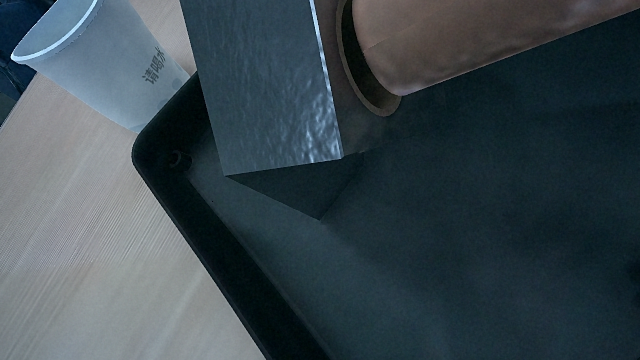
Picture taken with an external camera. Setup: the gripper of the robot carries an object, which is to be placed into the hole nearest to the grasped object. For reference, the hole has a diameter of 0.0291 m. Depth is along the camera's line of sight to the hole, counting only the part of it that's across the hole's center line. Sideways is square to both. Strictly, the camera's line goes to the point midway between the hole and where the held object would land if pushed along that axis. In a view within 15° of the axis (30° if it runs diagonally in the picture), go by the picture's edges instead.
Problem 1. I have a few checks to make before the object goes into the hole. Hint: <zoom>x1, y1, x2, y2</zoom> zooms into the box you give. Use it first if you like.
<zoom>300, 0, 490, 190</zoom>
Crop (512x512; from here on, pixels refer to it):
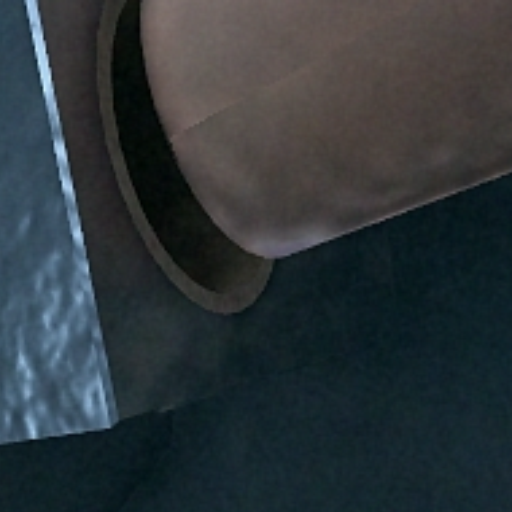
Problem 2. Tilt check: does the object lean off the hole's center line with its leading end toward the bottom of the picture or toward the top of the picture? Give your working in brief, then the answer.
Leading end at (225, 112)
10 mm back along its center line: (330, 56)
If it were straight, that would be at (332, 67)
The difference has a component of 10.4 px toward the top of the picture
At about 12.79 px/mm, that's 10.4 / 12.79 = 0.8 mm
Its back end leans asin(0.8 / 10) = 5° that way, so its leading end points toward the bottom of the picture
Answer: down
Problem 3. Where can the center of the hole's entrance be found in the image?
(202, 143)
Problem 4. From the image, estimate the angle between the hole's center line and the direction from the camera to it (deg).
64
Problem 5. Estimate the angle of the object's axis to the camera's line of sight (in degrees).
68
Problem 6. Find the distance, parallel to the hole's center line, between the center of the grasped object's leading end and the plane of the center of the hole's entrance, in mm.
3.5 mm
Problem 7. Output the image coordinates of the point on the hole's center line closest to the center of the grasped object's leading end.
(235, 130)
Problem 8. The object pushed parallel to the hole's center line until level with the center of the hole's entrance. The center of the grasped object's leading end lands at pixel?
(192, 126)
